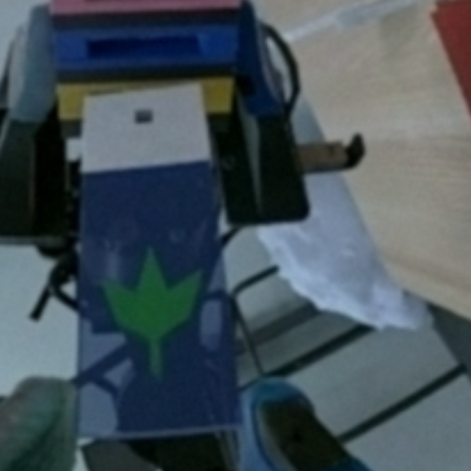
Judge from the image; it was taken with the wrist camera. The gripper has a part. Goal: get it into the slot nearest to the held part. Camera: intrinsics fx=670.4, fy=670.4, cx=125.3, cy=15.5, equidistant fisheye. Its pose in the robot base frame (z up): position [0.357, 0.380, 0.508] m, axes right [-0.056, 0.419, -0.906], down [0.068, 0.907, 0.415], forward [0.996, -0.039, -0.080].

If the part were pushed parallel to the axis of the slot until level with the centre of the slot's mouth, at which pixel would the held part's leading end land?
[139, 56]

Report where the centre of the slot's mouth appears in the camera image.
[146, 46]

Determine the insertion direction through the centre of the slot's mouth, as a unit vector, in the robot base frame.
[0.81, -0.54, -0.25]

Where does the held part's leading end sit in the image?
[143, 94]

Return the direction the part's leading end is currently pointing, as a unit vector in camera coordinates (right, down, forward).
[-0.02, -0.61, 0.79]

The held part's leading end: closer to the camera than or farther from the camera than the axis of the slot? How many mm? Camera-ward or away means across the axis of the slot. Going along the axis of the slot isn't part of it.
farther, 2.6 mm

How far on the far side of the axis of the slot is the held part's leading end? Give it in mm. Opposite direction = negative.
2.6

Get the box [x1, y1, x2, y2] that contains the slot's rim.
[89, 36, 204, 57]

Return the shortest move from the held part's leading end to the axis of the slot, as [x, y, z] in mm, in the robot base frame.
[-1.7, -1.4, -2.6]

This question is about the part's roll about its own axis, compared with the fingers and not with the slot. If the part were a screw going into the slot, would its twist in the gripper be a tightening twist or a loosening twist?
It would be a loosening twist of 5.7 degrees.

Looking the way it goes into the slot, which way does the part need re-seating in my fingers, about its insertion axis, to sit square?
Clockwise

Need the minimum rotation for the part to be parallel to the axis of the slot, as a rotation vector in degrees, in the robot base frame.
[-1, -3, 4]

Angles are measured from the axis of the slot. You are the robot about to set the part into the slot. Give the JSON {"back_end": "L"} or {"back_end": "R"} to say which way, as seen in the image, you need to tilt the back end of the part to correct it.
{"back_end": "R"}

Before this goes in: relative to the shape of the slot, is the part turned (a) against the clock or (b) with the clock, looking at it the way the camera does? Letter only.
a

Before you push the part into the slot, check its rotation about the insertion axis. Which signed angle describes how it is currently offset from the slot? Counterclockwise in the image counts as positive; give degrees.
+7.5°

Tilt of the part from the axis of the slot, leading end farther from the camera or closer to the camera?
closer

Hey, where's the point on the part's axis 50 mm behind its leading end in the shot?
[153, 293]
